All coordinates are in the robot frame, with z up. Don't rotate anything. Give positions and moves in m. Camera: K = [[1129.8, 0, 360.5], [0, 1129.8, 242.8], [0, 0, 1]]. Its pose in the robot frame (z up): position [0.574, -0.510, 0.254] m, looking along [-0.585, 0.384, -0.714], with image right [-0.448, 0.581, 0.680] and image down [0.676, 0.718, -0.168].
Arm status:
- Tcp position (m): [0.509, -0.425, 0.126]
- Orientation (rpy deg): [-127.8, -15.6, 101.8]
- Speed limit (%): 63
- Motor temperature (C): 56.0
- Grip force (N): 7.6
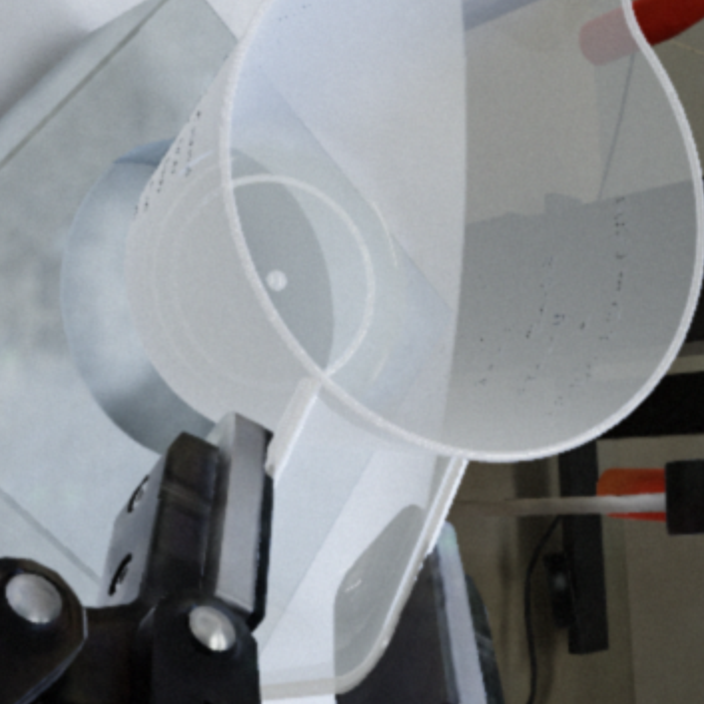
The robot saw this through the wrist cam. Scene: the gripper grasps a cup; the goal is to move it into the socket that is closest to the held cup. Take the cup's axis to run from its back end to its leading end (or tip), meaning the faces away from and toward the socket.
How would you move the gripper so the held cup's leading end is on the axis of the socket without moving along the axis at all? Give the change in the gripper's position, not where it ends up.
[0.001, 0.000, 0.000]
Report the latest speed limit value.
63%
